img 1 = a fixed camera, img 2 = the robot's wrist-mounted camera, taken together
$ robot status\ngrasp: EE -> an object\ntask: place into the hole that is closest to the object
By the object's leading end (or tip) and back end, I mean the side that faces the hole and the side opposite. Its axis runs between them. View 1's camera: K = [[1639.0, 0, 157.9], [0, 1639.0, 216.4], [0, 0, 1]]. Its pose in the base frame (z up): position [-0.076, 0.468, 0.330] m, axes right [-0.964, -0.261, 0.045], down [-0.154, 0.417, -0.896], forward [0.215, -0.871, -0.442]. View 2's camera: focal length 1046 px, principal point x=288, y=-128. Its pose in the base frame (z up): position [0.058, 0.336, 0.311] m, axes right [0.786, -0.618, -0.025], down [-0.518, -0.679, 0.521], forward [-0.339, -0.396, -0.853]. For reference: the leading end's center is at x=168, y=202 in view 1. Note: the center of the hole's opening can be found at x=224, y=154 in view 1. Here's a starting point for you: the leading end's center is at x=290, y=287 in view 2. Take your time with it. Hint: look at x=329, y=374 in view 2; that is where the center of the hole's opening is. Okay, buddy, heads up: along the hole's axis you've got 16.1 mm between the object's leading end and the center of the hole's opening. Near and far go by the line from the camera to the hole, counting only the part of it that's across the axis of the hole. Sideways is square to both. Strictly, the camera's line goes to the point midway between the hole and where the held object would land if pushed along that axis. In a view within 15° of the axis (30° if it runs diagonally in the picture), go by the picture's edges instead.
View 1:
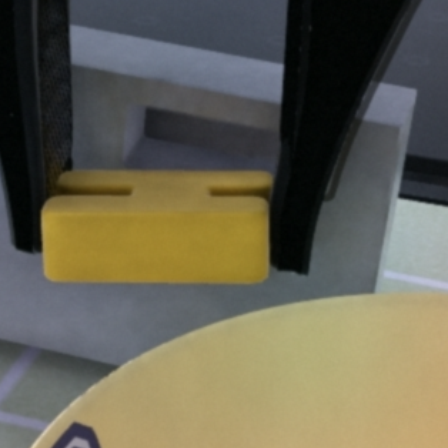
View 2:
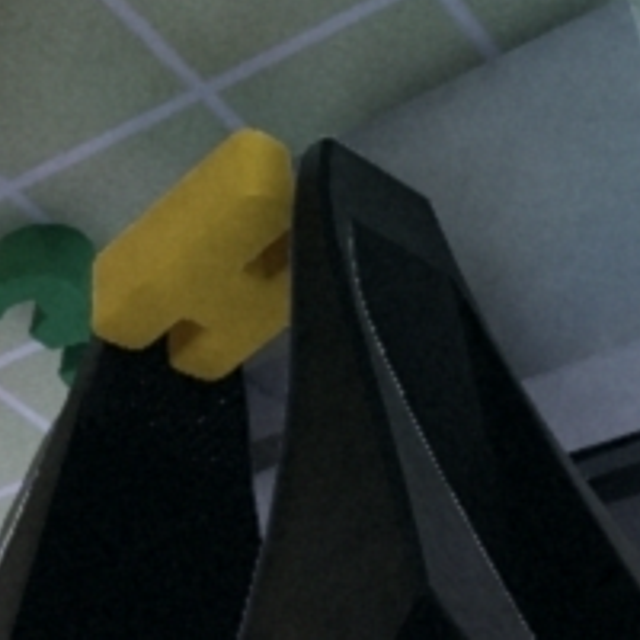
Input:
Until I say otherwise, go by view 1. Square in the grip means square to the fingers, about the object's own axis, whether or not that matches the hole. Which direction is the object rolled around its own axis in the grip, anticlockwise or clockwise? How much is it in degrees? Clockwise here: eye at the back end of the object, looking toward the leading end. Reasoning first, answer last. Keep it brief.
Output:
Across its leading end, its midline runs from x=65, y=201 to x=272, y=202
Square in the fingers, that would run from x=65, y=194 to x=272, y=209
So it's rolled about 4° anticlockwise
Answer: Anticlockwise, 4°
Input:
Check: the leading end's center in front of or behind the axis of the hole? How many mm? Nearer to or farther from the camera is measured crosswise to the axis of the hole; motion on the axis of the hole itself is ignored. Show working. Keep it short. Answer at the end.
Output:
View 1: leading end at x=168, y=202, hole at x=224, y=154
View 2: leading end at x=290, y=287, hole at x=329, y=374
Let g be the gap along the axis, d the offset away from view 1's camera, and s the offset to the right in view 1
s ≈ -3.9 mm
In view 1 it looks 11.1 mm out along the axis: 0.44 g + 0.9 d + 0.01 s = 11.1
In view 2 it looks 10.6 mm out along the axis: 0.74 g + 0.26 d + 0.62 s = 10.6
Solving: g = 16.0 mm, d = 4.6 mm
Answer: Behind, 4.6 mm
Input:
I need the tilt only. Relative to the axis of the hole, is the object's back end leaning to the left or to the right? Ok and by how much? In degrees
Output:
Right, 5°
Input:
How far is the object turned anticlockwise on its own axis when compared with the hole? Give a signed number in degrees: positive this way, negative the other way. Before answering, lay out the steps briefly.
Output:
Across its leading end, its midline runs from x=65, y=201 to x=272, y=202
Matched to the hole, that would run from x=65, y=187 to x=271, y=217
So it's rolled about 8° anticlockwise
Answer: 8
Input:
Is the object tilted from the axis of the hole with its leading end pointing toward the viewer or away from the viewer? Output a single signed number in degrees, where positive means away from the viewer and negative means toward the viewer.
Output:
11
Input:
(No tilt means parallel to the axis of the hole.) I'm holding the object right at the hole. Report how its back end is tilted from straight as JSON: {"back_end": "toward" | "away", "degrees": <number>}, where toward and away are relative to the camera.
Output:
{"back_end": "toward", "degrees": 11}
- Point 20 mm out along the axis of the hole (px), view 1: x=195, y=203
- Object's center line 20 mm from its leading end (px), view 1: x=155, y=243
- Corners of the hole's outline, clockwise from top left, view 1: x=127, y=101, x=332, y=141, x=322, y=207, x=121, y=166
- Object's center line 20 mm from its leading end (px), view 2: x=178, y=235
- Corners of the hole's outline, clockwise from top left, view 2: x=240, y=371, x=427, y=296, x=431, y=376, x=232, y=449
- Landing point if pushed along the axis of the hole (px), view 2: x=358, y=345
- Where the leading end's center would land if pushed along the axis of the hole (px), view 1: x=192, y=163
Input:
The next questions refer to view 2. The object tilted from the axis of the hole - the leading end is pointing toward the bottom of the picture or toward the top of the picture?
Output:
Up
